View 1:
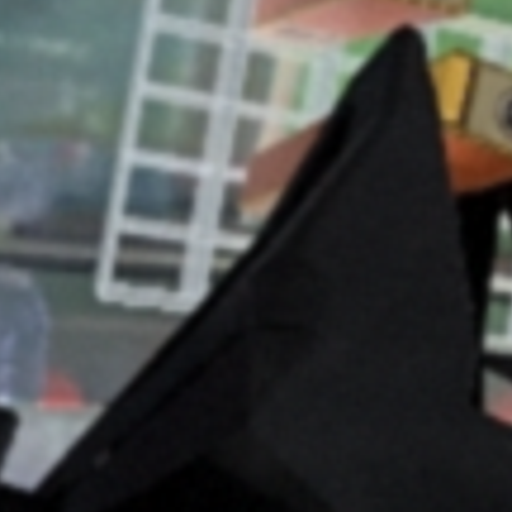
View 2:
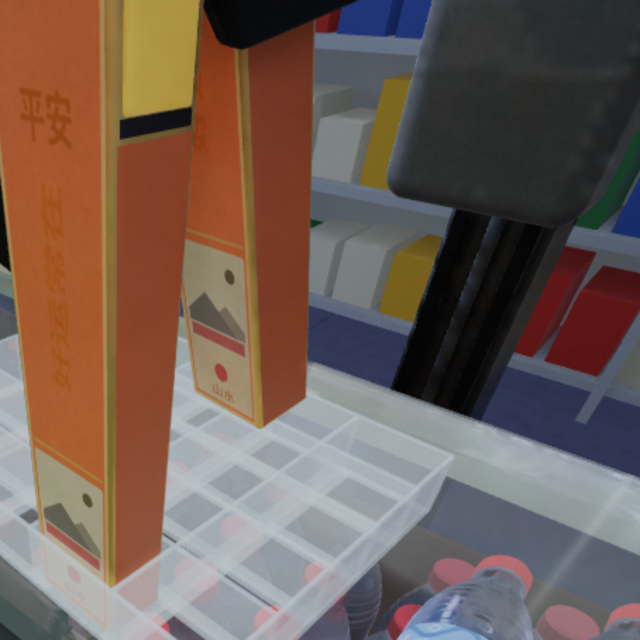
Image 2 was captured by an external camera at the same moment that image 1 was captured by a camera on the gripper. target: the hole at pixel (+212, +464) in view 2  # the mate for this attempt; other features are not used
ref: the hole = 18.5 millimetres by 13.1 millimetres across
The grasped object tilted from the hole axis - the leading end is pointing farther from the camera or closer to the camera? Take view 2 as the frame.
Farther

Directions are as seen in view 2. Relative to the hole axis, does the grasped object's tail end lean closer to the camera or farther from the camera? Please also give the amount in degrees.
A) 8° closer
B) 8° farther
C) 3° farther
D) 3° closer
A

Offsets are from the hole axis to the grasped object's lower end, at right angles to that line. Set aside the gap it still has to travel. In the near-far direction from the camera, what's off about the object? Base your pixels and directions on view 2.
It's too far from the camera.

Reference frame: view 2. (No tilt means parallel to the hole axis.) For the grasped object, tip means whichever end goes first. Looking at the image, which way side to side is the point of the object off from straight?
Right

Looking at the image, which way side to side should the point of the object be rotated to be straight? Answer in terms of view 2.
Left

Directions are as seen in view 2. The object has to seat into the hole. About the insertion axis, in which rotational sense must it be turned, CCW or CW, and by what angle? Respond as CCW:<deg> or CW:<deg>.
CCW:9
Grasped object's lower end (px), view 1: (284, 195)
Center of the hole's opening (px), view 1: (277, 147)
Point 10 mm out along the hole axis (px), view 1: (289, 148)
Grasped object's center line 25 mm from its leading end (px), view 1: (335, 176)
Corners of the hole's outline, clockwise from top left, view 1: (238, 106), (326, 124), (315, 187), (227, 171)
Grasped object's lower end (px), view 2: (248, 396)
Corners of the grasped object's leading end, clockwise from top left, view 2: (193, 392), (238, 364), (308, 399), (260, 432)
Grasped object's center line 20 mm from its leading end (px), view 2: (242, 290)
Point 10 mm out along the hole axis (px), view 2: (218, 417)
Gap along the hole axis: 10.1 mm
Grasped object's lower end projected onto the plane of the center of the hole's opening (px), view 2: (240, 443)
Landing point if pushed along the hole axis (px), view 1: (272, 193)

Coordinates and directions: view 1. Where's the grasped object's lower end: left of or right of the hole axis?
Left

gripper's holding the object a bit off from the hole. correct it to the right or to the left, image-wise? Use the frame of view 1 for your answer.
to the right

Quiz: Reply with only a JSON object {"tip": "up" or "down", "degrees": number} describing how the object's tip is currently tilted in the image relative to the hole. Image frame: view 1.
{"tip": "down", "degrees": 11}
